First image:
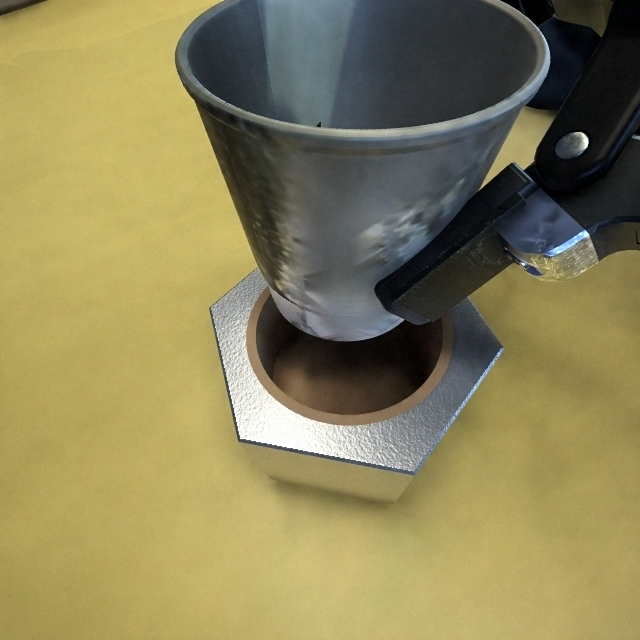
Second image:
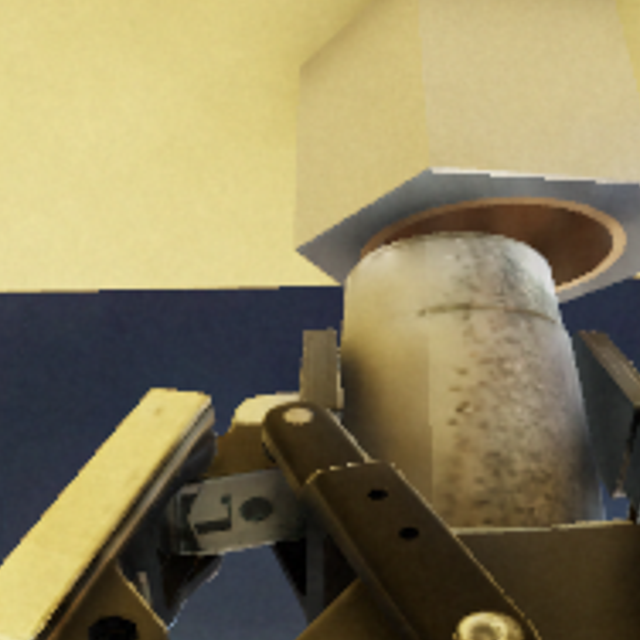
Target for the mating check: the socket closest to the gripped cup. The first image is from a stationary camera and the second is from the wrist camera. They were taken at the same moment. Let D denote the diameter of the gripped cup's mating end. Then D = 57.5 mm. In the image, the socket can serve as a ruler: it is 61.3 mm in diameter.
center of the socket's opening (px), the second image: (493, 259)
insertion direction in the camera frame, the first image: [0.06, 0.54, 0.84]
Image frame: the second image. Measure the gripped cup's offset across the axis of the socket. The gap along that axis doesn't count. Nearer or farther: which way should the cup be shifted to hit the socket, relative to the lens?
Farther
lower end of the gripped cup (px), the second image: (447, 276)
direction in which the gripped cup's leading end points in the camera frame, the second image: [-0.01, -0.91, 0.42]
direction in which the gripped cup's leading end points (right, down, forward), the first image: [0.01, 0.56, 0.83]
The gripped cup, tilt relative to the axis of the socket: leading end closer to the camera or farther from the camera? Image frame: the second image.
farther
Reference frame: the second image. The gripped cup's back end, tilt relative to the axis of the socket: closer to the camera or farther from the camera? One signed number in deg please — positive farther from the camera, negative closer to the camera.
-3
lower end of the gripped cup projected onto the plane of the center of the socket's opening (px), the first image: (344, 293)
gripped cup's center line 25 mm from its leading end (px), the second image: (453, 377)
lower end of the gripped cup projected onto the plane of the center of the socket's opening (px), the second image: (446, 251)
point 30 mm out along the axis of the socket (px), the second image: (501, 377)
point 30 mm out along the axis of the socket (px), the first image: (348, 266)
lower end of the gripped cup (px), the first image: (344, 282)
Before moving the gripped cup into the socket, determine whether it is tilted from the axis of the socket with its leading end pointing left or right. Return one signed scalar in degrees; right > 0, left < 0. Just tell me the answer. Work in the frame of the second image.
-1
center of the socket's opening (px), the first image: (347, 326)
